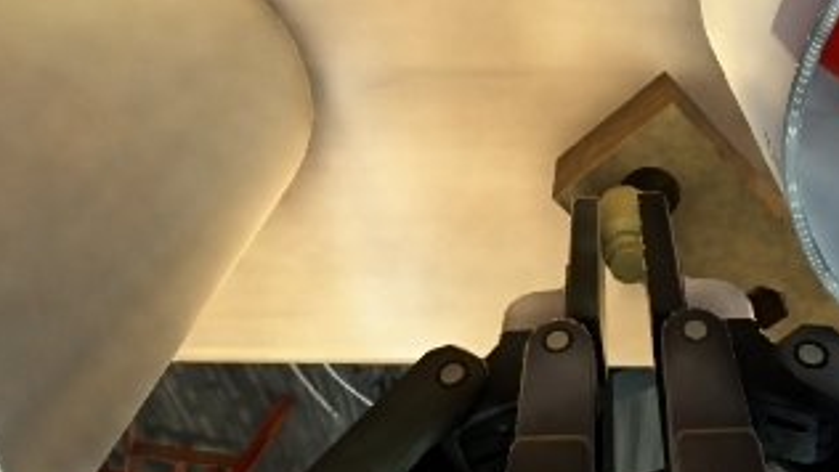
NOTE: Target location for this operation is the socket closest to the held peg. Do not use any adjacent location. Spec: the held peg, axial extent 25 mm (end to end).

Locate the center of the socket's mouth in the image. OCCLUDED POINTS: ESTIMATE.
(649, 194)
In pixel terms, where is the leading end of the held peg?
(624, 208)
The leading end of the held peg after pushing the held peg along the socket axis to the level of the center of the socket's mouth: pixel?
(623, 204)
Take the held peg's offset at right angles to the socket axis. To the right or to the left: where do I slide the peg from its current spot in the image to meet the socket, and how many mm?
To the right, 6.6 mm
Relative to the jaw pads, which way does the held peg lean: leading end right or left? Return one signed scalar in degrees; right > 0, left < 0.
0
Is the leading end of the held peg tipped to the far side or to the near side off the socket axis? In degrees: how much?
Far side, 2°
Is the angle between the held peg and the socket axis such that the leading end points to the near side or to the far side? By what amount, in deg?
Far side, 2°
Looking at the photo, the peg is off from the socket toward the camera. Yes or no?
No
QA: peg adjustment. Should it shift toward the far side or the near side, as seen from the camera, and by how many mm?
Near side, 2.1 mm
